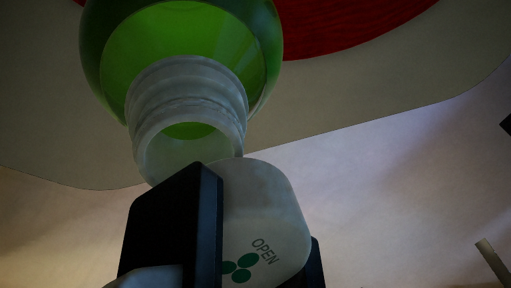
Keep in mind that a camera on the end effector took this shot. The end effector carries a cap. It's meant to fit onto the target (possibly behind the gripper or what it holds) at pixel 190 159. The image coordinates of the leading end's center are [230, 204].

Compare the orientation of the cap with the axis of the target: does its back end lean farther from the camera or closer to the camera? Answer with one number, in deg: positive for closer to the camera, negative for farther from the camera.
-1
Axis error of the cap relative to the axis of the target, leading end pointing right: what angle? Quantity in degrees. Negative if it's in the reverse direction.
-4
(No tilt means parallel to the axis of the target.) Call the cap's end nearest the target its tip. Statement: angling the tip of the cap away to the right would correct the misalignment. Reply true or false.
true
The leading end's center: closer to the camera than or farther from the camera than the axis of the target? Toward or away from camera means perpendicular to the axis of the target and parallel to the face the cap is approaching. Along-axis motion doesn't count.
farther
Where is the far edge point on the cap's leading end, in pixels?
[233, 245]
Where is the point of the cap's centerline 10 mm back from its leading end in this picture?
[238, 235]
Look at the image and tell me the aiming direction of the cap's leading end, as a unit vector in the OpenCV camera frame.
[-0.21, -0.60, 0.77]
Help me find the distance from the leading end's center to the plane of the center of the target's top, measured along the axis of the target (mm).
6
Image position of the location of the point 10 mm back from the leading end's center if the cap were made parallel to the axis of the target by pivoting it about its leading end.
[235, 235]
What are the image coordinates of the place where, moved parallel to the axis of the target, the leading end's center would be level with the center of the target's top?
[228, 188]
